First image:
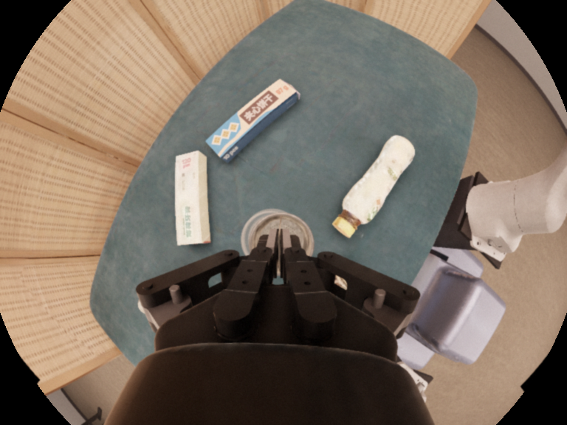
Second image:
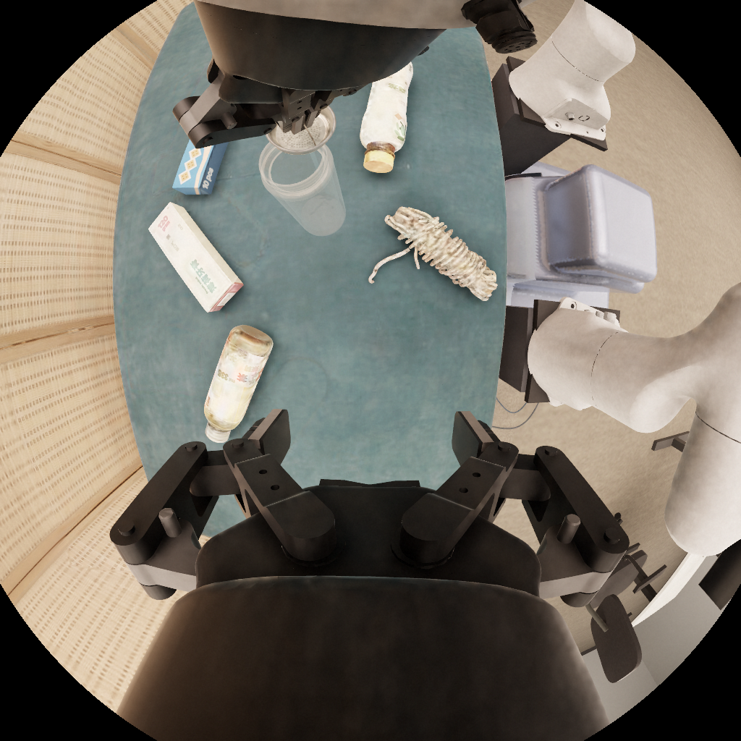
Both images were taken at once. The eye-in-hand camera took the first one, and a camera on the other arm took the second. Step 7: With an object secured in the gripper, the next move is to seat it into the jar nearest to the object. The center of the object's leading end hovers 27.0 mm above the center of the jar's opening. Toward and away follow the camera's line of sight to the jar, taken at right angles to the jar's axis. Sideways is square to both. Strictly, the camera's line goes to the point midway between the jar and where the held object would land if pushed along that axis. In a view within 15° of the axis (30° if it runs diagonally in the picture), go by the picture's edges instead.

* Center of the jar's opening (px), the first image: [268, 240]
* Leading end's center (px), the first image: [281, 241]
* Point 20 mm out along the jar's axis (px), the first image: [264, 241]
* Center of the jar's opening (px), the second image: [290, 156]
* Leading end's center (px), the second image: [300, 131]
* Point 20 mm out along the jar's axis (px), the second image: [284, 146]
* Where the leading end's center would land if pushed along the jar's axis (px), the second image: [307, 146]
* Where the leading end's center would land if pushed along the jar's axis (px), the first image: [284, 240]
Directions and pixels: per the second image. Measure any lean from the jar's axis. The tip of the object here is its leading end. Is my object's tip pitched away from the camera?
Yes.
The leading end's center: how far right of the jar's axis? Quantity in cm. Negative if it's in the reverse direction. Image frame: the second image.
1.57
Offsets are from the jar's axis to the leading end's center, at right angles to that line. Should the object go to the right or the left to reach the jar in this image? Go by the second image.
The left
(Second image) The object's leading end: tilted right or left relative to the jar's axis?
Left
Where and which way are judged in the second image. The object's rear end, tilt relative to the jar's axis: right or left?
Right
